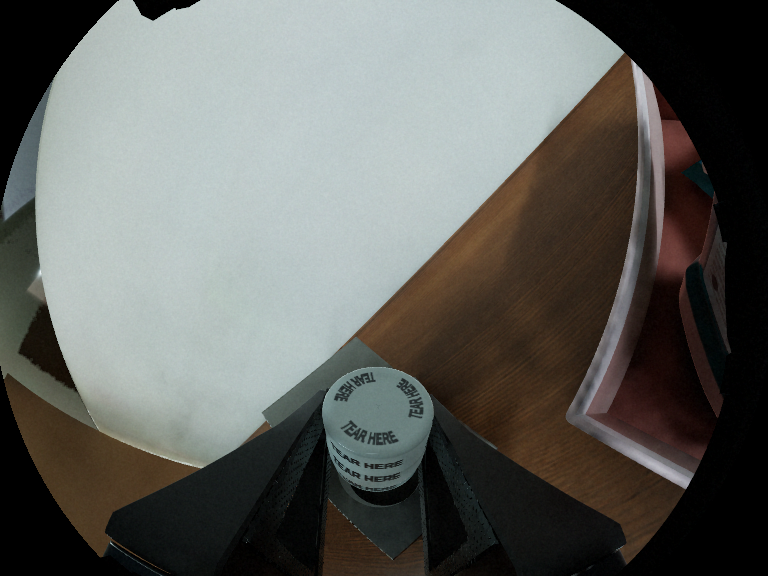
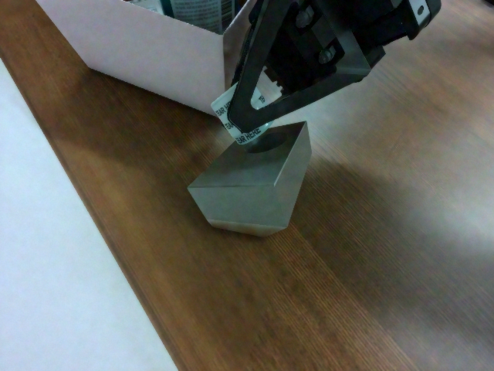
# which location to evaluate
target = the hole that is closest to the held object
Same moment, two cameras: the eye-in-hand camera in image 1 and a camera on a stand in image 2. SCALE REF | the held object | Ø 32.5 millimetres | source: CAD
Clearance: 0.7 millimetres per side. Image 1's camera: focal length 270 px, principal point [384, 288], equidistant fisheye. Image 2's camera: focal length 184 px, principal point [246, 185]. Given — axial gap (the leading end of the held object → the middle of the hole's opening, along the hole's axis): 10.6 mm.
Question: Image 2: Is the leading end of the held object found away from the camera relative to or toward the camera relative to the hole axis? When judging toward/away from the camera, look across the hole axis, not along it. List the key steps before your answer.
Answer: Leading end at [256, 131], hole at [265, 142]
Gap along the axis ≈ 10.6 mm
Pushed straight in, it lands at [260, 144]
Its miss has a component of 0.8 px toward the camera
Scale that way ≈ 0.47 px/mm
Offset = 0.8 / 0.47 = 1.7 mm
=> Toward
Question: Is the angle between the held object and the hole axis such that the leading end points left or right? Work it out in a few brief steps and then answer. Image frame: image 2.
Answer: Leading end at [256, 131]
30 mm back along its center line: [230, 93]
If it were straight, that would be at [242, 86]
The difference has a component of 13.2 px left
At about 1.56 px/mm, that's 13.2 / 1.56 = 8.5 mm
Its rear end leans asin(8.5 / 30) = 16° that way, so its leading end points right
=> Right
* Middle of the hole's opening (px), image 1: [379, 467]
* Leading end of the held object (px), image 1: [376, 452]
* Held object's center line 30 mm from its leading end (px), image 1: [378, 410]
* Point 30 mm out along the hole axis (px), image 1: [370, 456]
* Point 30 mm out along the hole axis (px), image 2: [253, 101]
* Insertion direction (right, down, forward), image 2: [0.33, 0.80, 0.51]
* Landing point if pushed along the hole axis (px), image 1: [379, 456]
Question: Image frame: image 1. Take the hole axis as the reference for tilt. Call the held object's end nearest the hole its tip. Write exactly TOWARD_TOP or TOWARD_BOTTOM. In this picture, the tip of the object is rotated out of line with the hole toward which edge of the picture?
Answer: TOWARD_BOTTOM
